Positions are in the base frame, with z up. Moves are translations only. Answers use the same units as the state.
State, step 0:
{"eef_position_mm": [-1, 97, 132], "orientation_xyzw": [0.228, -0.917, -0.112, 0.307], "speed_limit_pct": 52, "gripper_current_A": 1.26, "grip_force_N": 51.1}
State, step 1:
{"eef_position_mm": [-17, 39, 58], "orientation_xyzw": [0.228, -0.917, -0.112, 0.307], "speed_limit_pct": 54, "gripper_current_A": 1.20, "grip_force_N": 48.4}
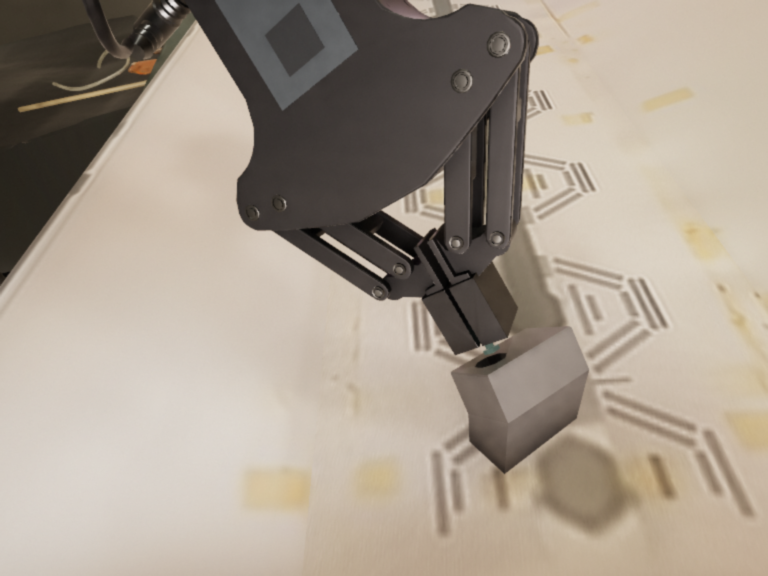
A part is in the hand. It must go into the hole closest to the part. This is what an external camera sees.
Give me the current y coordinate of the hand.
39

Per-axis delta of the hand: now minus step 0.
[-16, -58, -74]
